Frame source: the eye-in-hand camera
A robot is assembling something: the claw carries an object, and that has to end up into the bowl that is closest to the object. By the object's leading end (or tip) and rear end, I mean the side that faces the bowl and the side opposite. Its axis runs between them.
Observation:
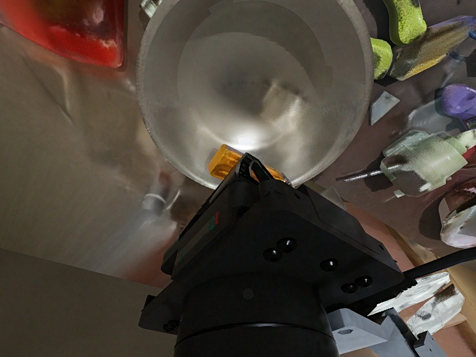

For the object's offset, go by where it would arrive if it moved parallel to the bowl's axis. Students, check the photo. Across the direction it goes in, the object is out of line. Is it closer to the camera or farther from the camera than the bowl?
Farther
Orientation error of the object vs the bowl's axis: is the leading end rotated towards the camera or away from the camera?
towards
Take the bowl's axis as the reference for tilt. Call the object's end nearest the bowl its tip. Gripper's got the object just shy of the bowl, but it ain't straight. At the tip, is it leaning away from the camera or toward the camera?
Toward
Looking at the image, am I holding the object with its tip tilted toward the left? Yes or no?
Yes
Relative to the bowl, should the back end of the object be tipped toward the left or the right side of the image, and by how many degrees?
Toward the left side, 15 degrees
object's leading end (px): (254, 173)
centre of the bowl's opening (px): (251, 117)
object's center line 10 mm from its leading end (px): (258, 180)
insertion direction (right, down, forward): [0.03, -0.65, 0.76]
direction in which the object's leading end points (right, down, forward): [-0.23, -0.66, 0.72]
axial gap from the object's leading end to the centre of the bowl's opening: 12.4 mm
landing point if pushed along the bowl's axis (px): (254, 164)
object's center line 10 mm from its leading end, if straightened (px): (255, 180)
